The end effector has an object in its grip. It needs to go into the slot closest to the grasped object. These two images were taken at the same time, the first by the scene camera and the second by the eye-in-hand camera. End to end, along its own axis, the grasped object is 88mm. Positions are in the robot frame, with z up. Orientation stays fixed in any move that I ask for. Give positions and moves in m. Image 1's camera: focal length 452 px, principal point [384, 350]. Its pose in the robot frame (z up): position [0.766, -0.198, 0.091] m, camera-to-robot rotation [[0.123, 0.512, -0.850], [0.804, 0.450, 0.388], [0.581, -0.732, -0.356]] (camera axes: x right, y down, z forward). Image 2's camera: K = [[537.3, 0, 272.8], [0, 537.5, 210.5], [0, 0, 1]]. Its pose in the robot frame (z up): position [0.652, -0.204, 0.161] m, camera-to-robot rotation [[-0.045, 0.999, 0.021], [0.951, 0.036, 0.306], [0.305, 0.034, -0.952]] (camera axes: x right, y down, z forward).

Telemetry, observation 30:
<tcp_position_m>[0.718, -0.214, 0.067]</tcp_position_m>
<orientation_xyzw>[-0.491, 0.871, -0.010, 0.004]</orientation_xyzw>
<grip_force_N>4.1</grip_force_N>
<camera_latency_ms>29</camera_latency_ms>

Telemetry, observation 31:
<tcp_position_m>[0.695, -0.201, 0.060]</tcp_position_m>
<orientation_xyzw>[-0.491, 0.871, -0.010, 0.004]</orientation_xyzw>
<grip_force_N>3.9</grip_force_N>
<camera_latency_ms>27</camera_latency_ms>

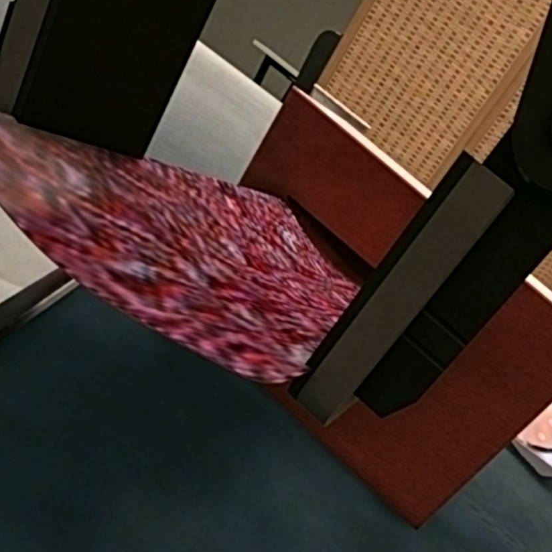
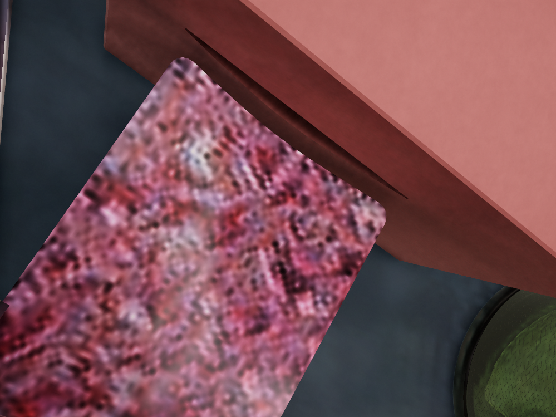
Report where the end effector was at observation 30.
[0.718, -0.214, 0.067]
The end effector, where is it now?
[0.695, -0.201, 0.060]
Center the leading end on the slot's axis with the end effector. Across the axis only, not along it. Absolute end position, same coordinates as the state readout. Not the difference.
[0.695, -0.201, 0.060]
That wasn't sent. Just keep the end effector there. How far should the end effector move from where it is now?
[0.000, 0.000, 0.000]
